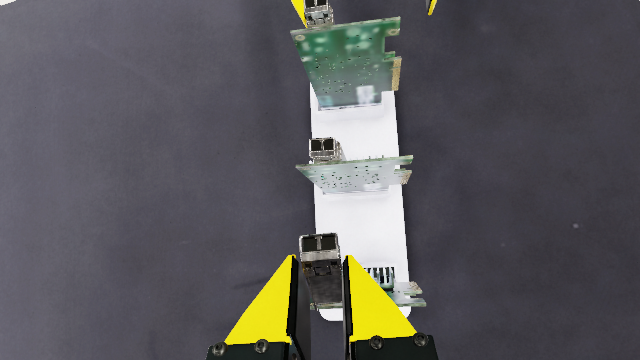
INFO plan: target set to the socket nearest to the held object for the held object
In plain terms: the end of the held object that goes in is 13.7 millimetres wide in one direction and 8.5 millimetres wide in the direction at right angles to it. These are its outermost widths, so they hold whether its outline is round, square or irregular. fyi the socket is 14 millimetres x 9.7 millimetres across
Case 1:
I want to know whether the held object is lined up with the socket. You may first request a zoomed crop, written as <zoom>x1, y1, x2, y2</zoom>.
<zoom>270, 230, 400, 360</zoom>
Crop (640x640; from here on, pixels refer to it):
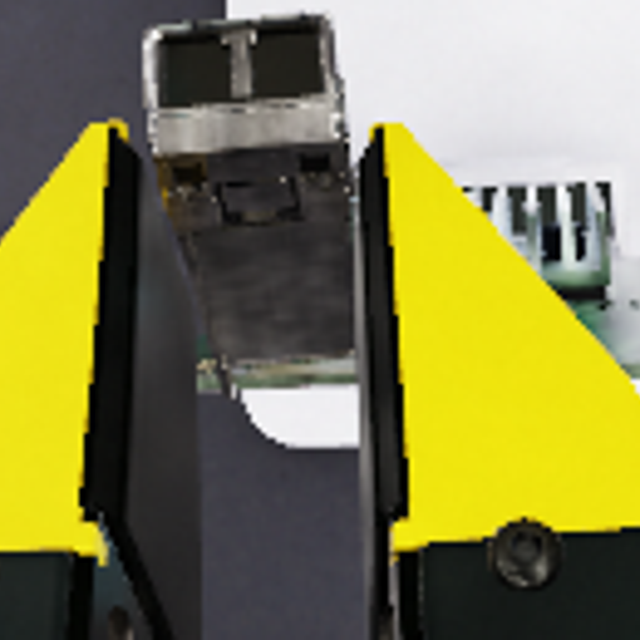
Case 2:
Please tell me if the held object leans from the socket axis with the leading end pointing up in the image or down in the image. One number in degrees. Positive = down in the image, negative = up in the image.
28
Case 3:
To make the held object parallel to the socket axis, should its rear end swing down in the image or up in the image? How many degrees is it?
Down, 28°
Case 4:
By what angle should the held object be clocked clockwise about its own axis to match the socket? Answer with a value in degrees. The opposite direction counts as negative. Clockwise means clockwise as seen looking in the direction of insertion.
4
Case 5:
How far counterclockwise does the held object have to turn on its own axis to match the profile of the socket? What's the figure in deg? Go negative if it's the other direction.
-4
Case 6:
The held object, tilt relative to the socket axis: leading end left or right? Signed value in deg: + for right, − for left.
-3
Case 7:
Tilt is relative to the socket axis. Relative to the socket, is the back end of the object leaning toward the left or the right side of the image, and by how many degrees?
Toward the right side, 3 degrees
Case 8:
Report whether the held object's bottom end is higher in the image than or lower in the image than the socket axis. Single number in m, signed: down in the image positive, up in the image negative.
0.0002
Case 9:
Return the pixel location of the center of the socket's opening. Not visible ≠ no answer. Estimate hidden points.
[315, 323]
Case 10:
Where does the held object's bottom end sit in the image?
[294, 354]
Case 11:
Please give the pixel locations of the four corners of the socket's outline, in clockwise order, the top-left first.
[245, 277], [380, 272], [386, 370], [250, 374]
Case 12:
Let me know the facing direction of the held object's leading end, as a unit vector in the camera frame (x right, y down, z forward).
[0.09, 0.60, 0.79]
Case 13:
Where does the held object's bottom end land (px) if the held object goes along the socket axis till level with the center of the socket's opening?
[316, 326]
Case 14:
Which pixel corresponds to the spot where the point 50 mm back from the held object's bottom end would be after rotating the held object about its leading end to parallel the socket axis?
[200, 472]
